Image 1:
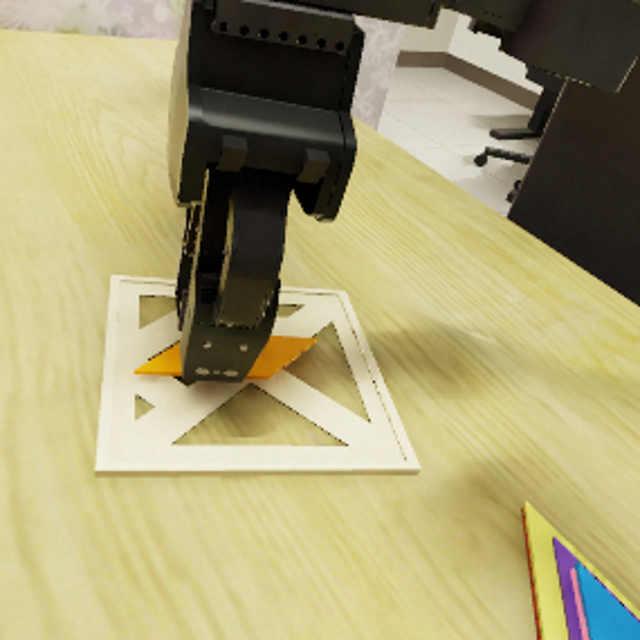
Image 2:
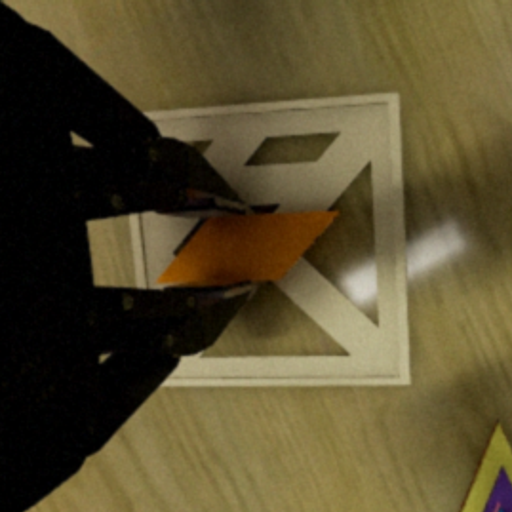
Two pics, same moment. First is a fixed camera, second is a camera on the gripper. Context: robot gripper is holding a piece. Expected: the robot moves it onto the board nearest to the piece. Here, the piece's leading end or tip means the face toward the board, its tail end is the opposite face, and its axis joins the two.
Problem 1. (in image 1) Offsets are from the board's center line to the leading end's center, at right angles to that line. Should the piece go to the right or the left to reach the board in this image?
The right
